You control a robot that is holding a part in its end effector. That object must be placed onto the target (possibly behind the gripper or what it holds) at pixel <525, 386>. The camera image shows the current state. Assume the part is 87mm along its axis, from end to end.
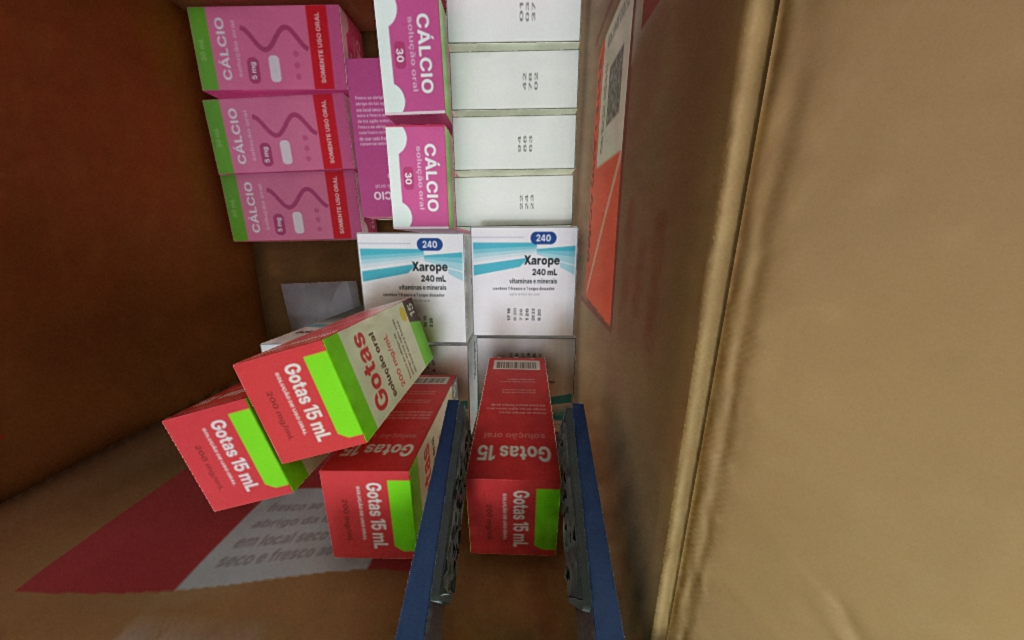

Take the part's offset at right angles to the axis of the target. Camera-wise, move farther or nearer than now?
Farther
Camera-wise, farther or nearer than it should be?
Nearer
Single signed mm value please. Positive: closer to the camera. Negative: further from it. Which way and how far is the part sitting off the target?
3.0
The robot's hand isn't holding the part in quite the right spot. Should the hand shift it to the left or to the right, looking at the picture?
It should shift it to the right.
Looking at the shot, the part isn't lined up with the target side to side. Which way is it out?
Left
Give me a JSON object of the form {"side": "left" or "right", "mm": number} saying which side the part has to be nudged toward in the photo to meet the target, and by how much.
{"side": "right", "mm": 5.4}
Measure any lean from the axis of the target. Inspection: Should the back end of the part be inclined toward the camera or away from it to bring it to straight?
The back end should be inclined 9° toward the camera.
